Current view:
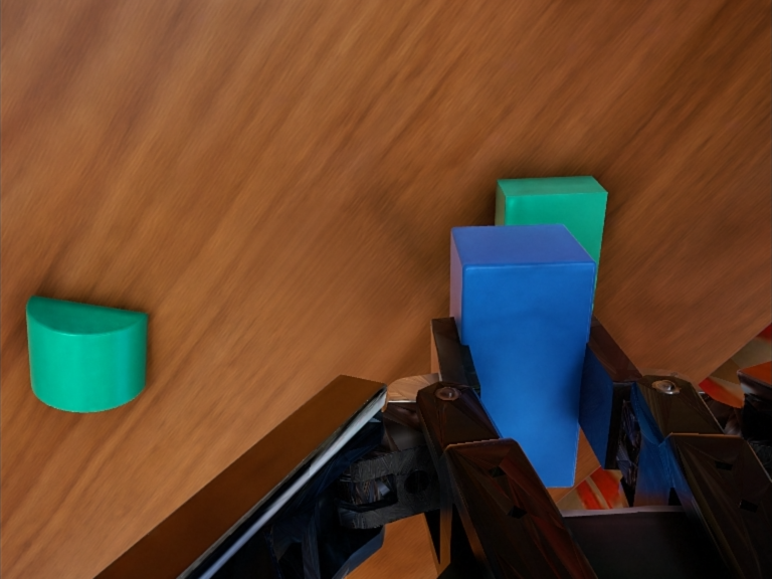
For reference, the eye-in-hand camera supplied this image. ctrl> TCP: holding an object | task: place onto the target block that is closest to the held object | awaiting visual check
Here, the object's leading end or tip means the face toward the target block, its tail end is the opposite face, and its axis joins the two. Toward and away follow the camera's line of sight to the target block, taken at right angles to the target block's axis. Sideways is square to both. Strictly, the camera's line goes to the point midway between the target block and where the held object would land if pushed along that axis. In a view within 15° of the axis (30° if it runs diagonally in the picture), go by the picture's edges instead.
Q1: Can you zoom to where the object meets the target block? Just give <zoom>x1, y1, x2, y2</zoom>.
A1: <zoom>320, 160, 660, 500</zoom>
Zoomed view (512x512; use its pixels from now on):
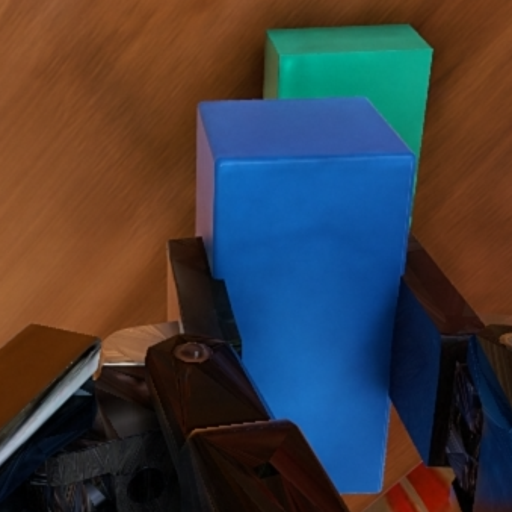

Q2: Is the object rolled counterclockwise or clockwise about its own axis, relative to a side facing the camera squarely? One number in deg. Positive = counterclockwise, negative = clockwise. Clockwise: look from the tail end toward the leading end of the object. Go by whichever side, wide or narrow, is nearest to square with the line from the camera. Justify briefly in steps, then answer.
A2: Across its leading end, its midline runs from (194, 258) to (354, 254)
Square to the camera, that would run from (199, 284) to (351, 227)
So it's rolled about 22° clockwise
=> -22

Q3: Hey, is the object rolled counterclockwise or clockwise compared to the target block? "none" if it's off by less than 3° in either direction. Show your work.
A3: Across its leading end, its midline runs from (194, 258) to (354, 254)
Matched to the target block, that would run from (194, 259) to (354, 253)
So it's rolled about 1° clockwise
=> none

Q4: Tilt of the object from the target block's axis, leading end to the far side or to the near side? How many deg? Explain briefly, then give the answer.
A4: Leading end at (274, 256)
20 mm back along its center line: (295, 309)
If it were straight, that would be at (296, 320)
The difference has a component of 9.8 px to the near side
At about 5.04 px/mm, that's 9.8 / 5.04 = 1.9 mm
Its tail end leans asin(1.9 / 20) = 5° that way, so its leading end points to the far side
=> Far side, 5°
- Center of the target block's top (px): (343, 199)
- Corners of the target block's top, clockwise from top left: (278, 54), (434, 47), (399, 324), (264, 329)
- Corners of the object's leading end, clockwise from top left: (196, 99), (367, 94), (343, 395), (192, 398)
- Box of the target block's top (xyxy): [264, 47, 434, 329]
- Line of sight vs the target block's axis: 32°
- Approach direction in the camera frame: [-0.02, -0.47, 0.88]
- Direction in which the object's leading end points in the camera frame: [-0.01, -0.38, 0.93]
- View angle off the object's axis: 27°
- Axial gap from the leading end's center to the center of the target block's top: 17.8 mm
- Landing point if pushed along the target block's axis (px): (258, 209)
